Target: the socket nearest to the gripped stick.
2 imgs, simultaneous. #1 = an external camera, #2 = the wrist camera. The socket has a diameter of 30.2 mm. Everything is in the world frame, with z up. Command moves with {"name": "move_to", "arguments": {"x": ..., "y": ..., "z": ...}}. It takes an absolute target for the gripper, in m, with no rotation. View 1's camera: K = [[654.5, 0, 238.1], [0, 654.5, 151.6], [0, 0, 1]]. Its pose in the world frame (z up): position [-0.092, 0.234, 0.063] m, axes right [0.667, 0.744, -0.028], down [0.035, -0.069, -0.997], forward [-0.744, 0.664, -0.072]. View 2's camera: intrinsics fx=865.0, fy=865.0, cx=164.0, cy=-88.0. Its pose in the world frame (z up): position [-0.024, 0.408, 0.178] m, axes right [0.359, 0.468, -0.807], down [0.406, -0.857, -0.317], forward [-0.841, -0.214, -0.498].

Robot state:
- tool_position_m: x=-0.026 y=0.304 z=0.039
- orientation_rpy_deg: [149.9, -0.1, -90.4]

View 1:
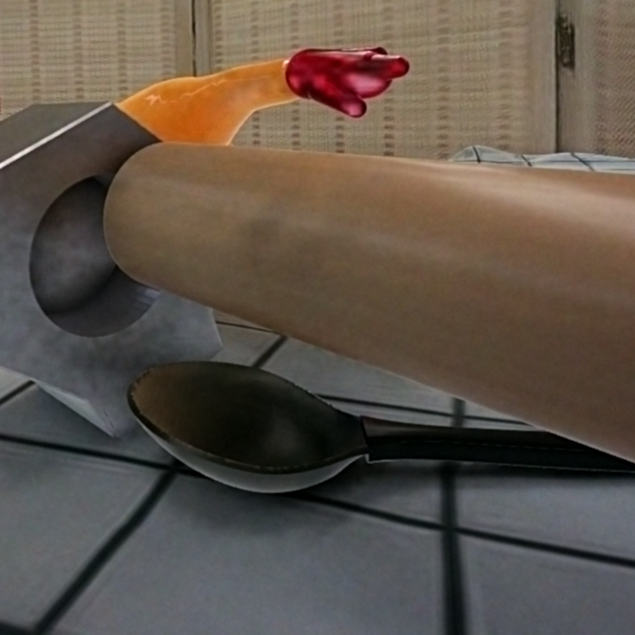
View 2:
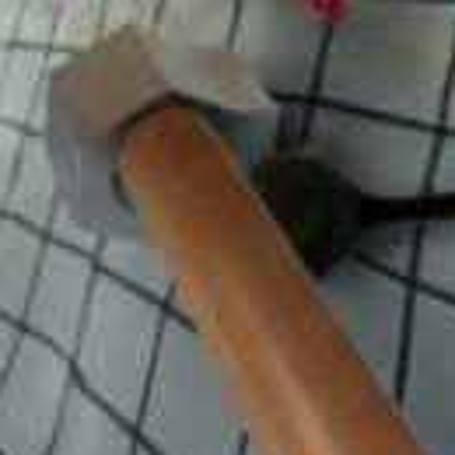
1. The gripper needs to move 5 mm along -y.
{"name": "move_to", "arguments": {"x": -0.026, "y": 0.299, "z": 0.039}}
